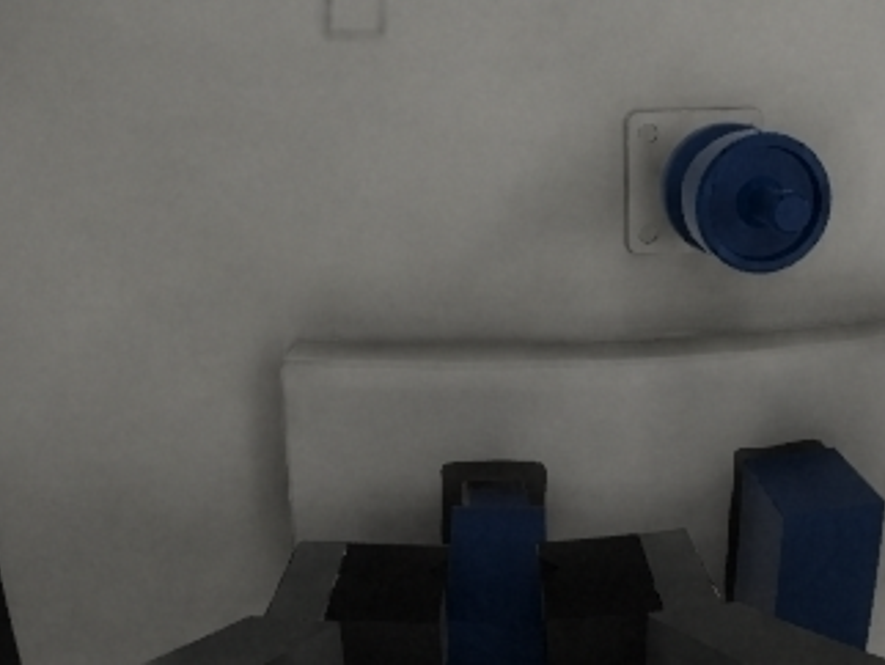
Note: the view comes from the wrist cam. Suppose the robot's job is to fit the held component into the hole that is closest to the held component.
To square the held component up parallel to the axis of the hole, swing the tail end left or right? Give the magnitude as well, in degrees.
0 degrees
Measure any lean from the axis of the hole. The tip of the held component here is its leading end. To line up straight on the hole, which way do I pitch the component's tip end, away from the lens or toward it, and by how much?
Toward the lens, 6°
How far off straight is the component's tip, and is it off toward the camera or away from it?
6°, away from the camera
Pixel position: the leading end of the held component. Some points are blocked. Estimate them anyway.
[497, 557]
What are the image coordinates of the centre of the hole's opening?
[494, 548]
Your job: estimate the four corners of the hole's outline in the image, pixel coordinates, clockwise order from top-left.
[461, 479], [525, 479], [525, 610], [464, 610]
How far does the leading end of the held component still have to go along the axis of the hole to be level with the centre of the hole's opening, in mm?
3.1 mm
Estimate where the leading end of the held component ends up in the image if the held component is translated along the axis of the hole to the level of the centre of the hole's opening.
[497, 545]
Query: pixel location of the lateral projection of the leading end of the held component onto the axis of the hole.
[494, 560]
